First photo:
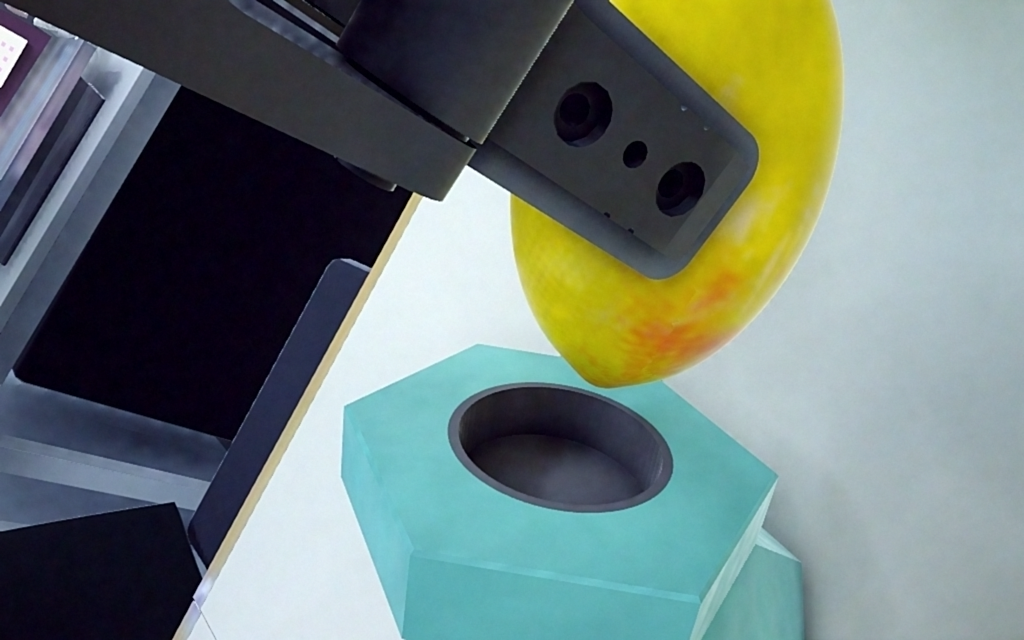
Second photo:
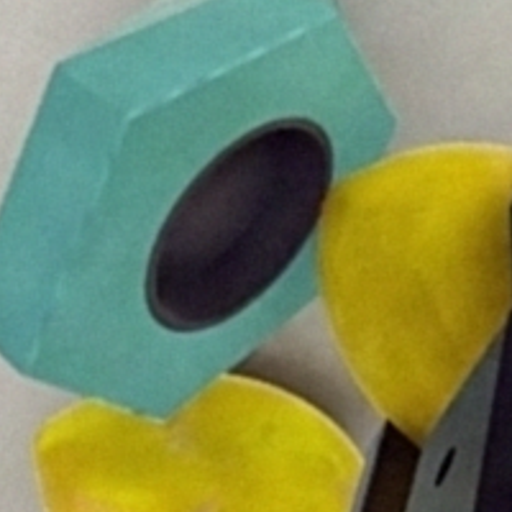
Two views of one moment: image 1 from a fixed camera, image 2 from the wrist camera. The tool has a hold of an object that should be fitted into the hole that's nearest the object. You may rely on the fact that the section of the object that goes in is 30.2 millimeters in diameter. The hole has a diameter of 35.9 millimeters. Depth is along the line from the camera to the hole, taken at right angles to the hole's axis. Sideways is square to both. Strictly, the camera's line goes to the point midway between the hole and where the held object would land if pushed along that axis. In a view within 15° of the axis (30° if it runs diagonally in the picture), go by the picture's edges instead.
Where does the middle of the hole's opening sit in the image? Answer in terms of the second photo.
[249, 224]

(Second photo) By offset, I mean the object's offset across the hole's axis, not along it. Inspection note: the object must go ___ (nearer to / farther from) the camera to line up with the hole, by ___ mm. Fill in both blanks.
Nearer to, 7.3 mm

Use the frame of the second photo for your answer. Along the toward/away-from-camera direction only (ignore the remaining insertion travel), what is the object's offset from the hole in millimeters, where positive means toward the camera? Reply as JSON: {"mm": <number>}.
{"mm": -7.3}

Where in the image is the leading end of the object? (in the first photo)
[597, 384]

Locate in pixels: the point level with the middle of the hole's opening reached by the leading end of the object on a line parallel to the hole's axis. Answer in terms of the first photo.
[592, 407]

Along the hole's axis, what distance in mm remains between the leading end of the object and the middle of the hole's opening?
4.9 mm

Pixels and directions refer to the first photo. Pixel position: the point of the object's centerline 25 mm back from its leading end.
[637, 261]

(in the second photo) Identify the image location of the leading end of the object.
[331, 191]

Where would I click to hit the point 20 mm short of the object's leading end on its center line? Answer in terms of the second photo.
[423, 254]

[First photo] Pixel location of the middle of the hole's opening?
[560, 437]

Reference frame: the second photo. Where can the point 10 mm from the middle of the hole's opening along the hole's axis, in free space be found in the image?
[292, 256]

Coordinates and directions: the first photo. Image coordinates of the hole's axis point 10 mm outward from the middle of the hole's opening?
[569, 387]

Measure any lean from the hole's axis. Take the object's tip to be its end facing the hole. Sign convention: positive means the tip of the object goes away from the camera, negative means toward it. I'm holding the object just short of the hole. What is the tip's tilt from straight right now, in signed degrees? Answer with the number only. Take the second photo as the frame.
-6

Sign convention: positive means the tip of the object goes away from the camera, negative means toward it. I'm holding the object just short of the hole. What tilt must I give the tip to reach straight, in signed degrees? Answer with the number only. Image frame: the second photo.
6

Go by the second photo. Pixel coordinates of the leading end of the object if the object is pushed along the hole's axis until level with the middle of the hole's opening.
[310, 178]
